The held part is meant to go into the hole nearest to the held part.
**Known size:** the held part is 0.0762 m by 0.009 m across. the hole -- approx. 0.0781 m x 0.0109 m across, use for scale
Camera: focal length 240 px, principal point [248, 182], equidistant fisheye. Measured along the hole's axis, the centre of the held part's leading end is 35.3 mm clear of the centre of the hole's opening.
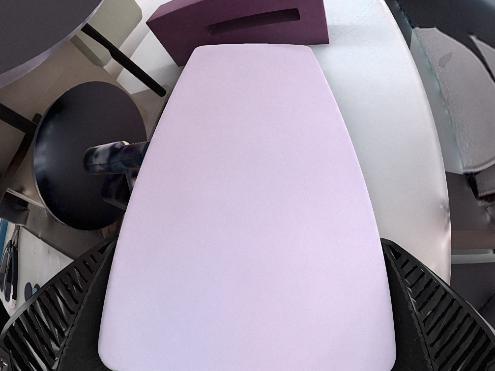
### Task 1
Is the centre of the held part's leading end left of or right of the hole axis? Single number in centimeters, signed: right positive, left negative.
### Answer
0.86
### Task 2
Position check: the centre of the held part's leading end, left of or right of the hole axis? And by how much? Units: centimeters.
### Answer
0.86 cm right
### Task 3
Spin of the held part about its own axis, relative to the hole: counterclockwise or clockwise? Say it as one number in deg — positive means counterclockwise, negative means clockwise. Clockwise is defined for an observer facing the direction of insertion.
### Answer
-16.4
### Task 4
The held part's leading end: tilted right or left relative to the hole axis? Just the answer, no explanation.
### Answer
left
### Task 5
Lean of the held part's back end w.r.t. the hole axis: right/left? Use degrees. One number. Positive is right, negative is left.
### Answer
4.4
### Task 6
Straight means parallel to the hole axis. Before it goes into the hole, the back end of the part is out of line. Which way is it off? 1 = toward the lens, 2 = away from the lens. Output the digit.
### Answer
1
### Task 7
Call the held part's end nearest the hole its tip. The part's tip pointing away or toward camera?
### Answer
away
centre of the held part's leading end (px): [252, 48]
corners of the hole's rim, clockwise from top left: [201, 27], [297, 7], [300, 20], [207, 36]
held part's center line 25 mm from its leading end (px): [252, 64]
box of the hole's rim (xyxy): [201, 7, 300, 36]
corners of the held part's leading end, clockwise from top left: [198, 45], [307, 44], [306, 56], [200, 56]
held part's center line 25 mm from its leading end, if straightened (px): [245, 73]
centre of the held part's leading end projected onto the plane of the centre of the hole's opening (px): [260, 22]
